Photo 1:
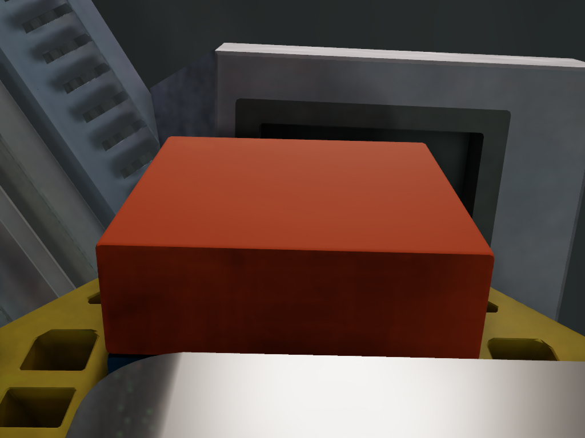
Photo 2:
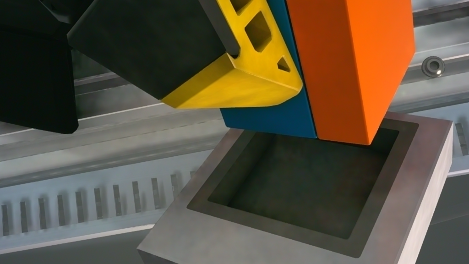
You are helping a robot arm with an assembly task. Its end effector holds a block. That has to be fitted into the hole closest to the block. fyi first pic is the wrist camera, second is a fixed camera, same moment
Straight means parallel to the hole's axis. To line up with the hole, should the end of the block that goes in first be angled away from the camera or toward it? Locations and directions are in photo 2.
away
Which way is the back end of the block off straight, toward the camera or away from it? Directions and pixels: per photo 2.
Away from the camera, by 2°.
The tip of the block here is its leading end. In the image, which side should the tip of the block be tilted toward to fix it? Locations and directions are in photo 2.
Left
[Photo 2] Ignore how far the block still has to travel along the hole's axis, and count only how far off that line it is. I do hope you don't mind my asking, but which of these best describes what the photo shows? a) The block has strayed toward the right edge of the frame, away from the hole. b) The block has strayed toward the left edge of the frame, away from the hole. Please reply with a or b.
a
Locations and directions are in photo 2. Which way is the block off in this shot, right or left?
It's off to the right.
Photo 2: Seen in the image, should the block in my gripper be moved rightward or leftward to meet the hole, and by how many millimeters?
Leftward, 11.4 mm
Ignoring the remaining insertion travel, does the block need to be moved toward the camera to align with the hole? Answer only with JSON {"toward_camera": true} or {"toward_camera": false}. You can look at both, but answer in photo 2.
{"toward_camera": true}
